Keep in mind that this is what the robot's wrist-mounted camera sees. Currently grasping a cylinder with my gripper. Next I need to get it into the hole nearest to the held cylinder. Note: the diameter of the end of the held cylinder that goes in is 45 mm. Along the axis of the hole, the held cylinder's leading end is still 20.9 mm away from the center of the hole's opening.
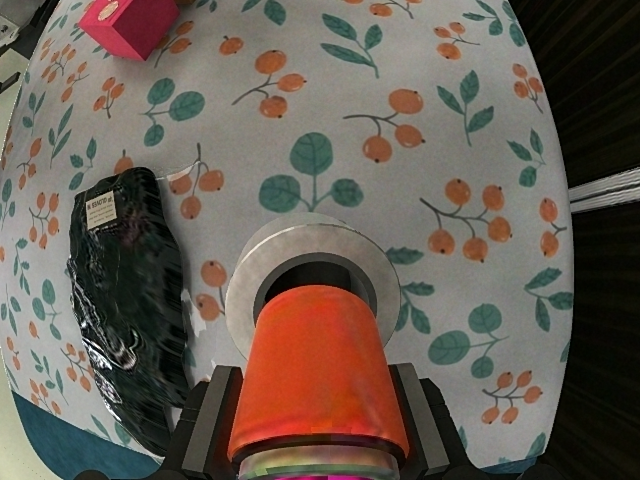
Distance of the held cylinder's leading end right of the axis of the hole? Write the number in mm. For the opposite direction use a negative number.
-2.6
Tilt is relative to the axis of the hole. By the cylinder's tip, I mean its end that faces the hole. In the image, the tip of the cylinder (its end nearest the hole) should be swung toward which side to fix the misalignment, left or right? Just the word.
left
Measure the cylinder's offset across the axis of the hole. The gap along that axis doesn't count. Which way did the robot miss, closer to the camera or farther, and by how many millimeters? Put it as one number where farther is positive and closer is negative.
-3.6 mm
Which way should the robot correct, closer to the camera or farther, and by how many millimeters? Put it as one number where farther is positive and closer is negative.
+3.6 mm
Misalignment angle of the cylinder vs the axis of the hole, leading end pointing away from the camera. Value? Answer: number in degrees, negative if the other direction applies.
-11
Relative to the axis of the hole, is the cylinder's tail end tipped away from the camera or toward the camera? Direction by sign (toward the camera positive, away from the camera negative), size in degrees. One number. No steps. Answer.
-11
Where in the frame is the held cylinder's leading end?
(316, 333)
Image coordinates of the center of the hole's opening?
(317, 314)
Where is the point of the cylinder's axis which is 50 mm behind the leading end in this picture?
(320, 465)
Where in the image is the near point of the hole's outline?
(300, 264)
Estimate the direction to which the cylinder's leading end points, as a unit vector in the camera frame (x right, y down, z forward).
[-0.03, -0.43, 0.90]
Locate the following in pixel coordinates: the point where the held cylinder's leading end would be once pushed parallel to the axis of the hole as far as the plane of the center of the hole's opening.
(309, 309)
